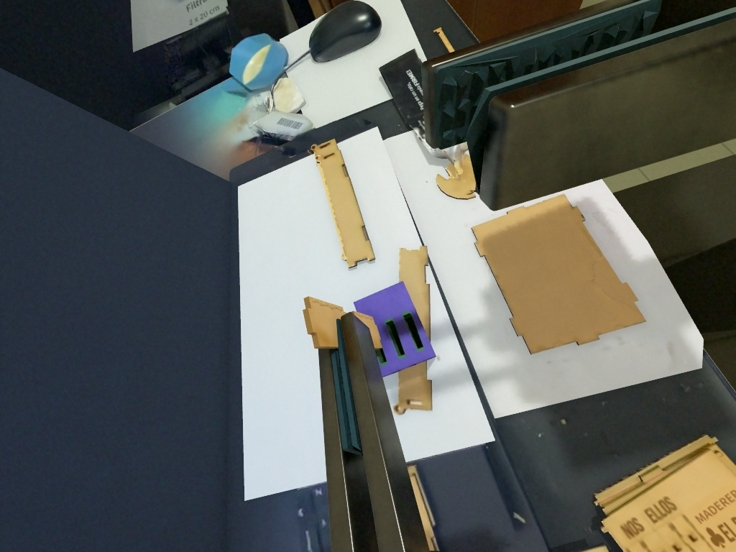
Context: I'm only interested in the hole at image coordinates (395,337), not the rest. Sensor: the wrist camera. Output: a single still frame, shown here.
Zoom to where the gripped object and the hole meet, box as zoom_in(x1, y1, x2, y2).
zoom_in(320, 270, 430, 380)
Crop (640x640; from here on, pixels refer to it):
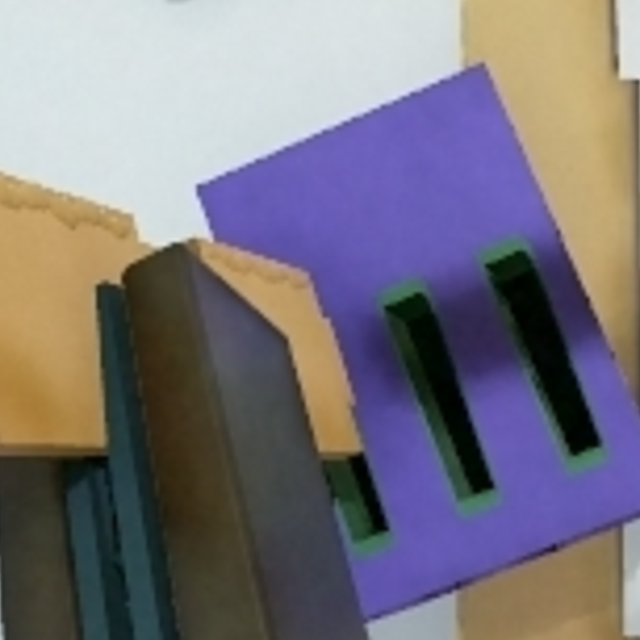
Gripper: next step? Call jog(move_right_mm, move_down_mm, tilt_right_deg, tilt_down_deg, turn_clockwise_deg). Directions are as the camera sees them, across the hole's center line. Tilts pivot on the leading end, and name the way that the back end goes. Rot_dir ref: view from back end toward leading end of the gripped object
jog(11.9, 3.2, 7, -2, 0)
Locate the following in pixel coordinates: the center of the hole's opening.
(441,393)
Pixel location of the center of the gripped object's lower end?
(332,365)
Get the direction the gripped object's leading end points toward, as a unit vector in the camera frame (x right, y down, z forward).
[0.35, 0.24, 0.90]
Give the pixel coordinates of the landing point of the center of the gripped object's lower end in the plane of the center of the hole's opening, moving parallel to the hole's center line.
(338,367)
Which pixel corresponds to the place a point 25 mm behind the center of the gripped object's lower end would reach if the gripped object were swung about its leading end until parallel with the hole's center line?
(280,342)
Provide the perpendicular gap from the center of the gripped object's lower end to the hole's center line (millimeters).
12
